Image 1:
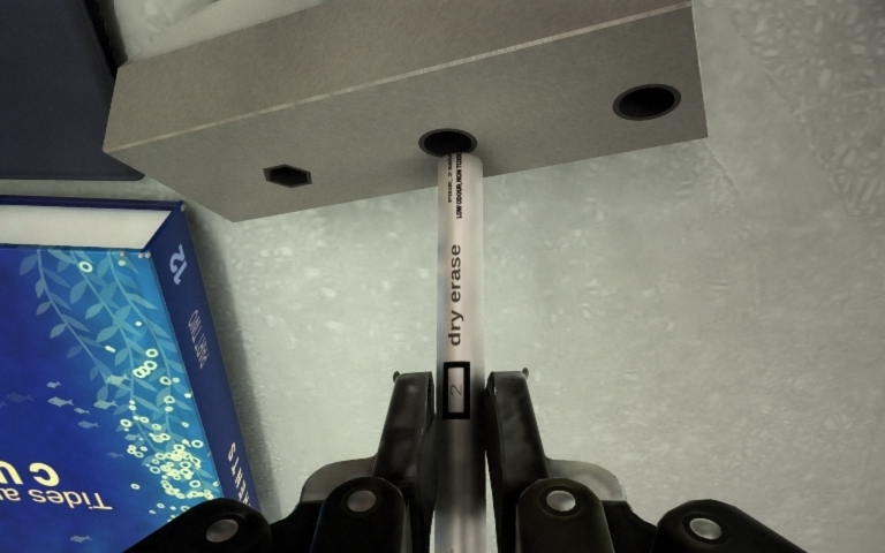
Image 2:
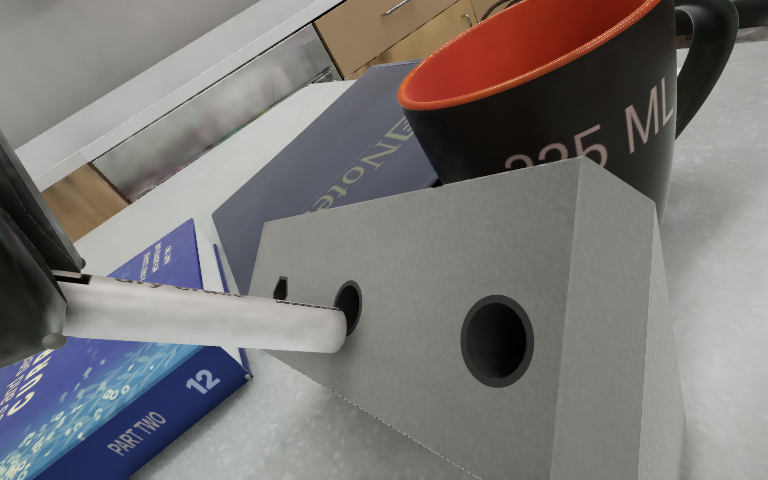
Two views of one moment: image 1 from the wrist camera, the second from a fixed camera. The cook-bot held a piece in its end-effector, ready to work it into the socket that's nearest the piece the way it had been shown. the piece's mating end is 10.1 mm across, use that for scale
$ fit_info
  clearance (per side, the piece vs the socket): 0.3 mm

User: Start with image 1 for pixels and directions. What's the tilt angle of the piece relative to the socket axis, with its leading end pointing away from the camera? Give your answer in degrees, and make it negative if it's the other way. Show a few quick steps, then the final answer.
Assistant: If it were straight, the piece would be seen about 62° from end-on
It's seen about 63° from end-on
Its back end leans 63 - 62 = 1° further from the camera, so its leading end points nearer to the camera
Answer: -1
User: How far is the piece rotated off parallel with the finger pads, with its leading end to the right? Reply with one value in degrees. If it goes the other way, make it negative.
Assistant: 1
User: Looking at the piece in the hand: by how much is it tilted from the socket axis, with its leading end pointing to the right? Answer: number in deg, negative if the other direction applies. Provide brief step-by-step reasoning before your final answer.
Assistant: Leading end at (460, 161)
50 mm back along its center line: (460, 377)
If it were straight, that would be at (458, 377)
The difference has a component of 1.6 px to the right
At about 4.81 px/mm, that's 1.6 / 4.81 = 0.3 mm
Its back end leans asin(0.3 / 50) = 0° that way
Answer: 0
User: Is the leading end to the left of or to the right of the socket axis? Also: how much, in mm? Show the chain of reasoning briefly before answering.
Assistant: Leading end at (460, 161), socket at (447, 143)
Gap along the axis ≈ 2.0 mm
Pushed straight in, it lands at (460, 153)
Its miss has a component of 12.6 px to the right
Scale that way ≈ 4.38 px/mm
Offset = 12.6 / 4.38 = 2.9 mm
Answer: right, 2.9 mm
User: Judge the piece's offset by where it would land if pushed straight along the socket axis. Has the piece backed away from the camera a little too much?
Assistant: Yes
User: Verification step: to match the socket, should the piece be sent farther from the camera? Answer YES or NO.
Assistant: NO
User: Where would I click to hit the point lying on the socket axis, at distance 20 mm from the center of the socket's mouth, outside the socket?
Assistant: (446, 225)
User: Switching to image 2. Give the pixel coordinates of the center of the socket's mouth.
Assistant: (346, 308)
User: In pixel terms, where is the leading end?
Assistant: (336, 330)
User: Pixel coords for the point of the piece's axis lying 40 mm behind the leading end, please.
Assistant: (136, 310)
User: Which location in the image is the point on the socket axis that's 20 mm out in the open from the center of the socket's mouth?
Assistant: (264, 295)
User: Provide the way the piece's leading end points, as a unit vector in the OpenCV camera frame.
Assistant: [0.80, 0.21, 0.56]
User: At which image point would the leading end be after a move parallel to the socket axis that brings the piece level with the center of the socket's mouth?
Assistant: (344, 331)
